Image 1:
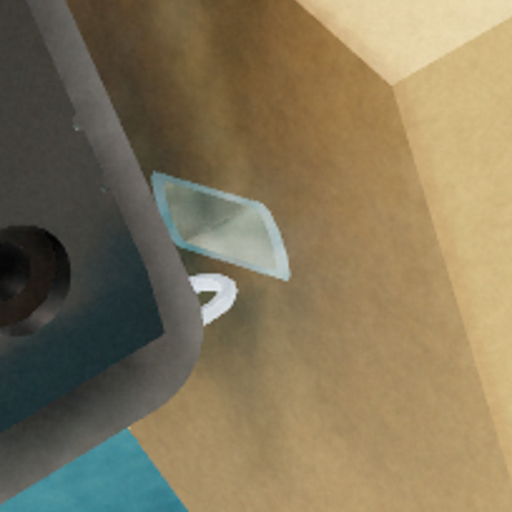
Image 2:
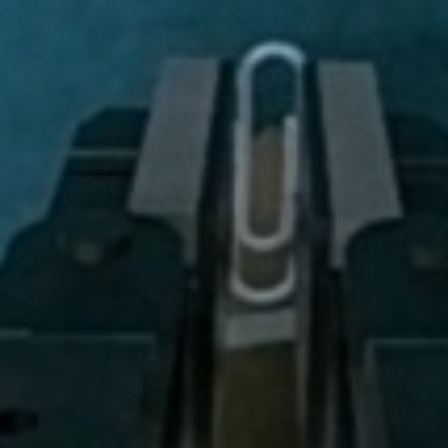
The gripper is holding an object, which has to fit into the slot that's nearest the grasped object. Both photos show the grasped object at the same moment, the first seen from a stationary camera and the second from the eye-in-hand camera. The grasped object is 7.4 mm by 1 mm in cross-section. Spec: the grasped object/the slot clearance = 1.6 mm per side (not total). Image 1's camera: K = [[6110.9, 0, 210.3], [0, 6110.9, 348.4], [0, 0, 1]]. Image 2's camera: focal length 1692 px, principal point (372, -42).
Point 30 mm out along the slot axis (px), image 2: (216, 51)
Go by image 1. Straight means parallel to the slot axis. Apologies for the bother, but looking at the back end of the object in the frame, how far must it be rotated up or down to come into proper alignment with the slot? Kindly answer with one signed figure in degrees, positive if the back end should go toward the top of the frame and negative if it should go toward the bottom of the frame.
-3.9°
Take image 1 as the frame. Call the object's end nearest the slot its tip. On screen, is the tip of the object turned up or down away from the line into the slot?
down
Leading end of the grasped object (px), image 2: (262, 301)
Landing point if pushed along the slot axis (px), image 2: (263, 308)
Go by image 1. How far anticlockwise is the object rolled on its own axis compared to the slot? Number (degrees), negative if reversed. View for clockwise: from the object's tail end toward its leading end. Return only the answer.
4.7
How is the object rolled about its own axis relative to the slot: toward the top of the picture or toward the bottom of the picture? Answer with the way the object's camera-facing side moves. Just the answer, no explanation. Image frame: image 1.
Up
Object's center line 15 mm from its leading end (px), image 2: (266, 167)
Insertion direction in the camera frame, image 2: [0.14, 0.91, 0.39]
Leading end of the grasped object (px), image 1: (230, 281)
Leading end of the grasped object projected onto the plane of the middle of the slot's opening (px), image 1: (240, 275)
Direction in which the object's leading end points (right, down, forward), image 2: [-0.05, 0.93, 0.37]
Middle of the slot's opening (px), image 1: (219, 225)
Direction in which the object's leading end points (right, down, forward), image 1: [0.86, -0.43, 0.28]
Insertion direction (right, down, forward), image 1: [0.77, -0.46, 0.44]
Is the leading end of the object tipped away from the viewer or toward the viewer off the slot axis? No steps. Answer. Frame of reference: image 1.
Toward
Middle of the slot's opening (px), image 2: (269, 326)
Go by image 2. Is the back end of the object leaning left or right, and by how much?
Right, 10.7°
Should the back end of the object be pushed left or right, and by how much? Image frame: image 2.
Left, 10.7°
